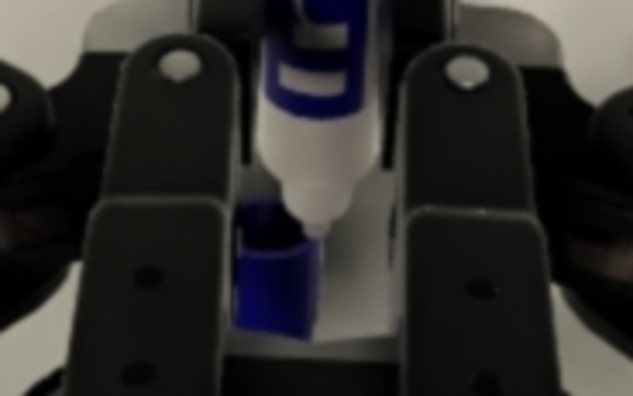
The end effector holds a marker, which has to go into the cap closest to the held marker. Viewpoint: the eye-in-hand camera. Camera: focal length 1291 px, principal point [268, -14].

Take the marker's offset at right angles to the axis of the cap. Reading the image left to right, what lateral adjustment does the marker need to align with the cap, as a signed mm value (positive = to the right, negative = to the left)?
-7.6 mm

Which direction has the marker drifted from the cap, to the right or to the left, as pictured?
It has drifted to the right.

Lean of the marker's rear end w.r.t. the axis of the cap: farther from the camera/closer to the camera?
Closer

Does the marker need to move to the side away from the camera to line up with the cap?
Yes
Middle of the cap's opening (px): [268, 226]
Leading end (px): [315, 229]
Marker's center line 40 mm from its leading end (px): [322, 36]
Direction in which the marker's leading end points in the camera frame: [0.00, 0.78, 0.63]
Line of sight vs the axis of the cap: 56°
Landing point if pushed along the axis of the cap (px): [314, 269]
